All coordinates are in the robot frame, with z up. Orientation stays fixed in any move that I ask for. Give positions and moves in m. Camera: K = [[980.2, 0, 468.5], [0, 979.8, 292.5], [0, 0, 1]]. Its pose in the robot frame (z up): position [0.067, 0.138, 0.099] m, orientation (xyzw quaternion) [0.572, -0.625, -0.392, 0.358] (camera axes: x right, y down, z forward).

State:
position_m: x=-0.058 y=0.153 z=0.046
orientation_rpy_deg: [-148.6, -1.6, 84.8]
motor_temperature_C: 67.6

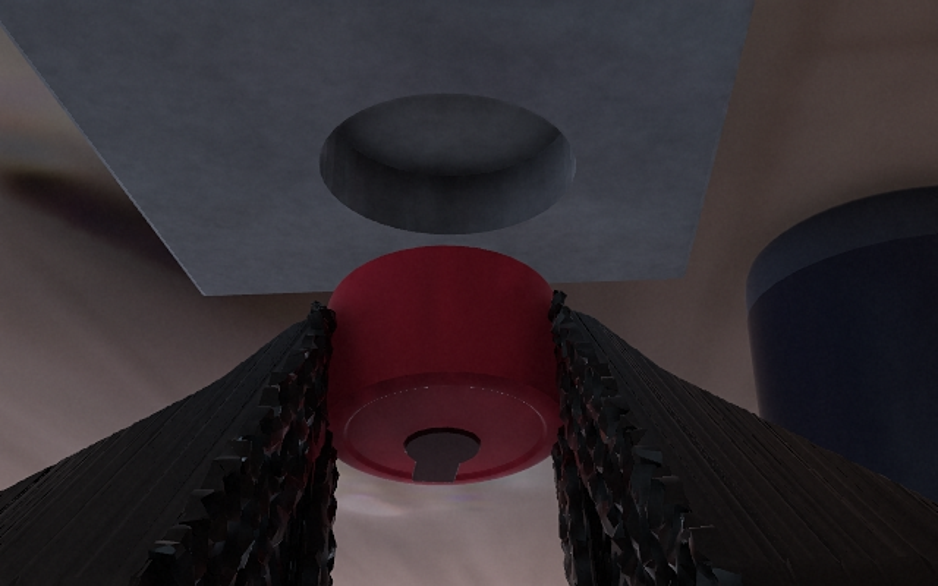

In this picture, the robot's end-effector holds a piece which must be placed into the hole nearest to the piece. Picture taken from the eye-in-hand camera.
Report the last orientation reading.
[-148.6, -1.6, 84.8]

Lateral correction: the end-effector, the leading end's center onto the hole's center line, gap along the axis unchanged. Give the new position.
x=-0.058 y=0.153 z=0.046
